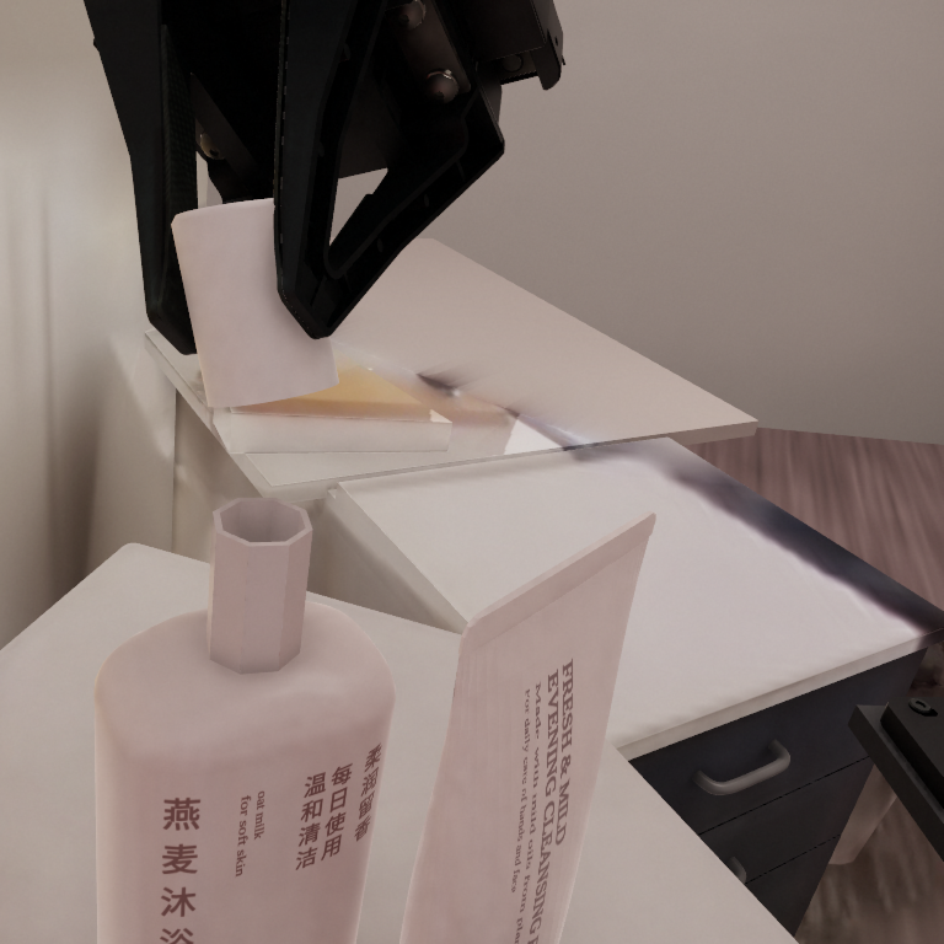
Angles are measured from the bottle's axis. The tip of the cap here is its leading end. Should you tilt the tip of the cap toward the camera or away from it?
away
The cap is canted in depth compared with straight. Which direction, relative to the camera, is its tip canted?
Toward the camera
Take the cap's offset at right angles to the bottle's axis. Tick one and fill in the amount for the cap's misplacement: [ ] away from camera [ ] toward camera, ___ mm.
Away from camera, 4.9 mm
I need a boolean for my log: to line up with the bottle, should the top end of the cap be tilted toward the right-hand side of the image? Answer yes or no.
yes
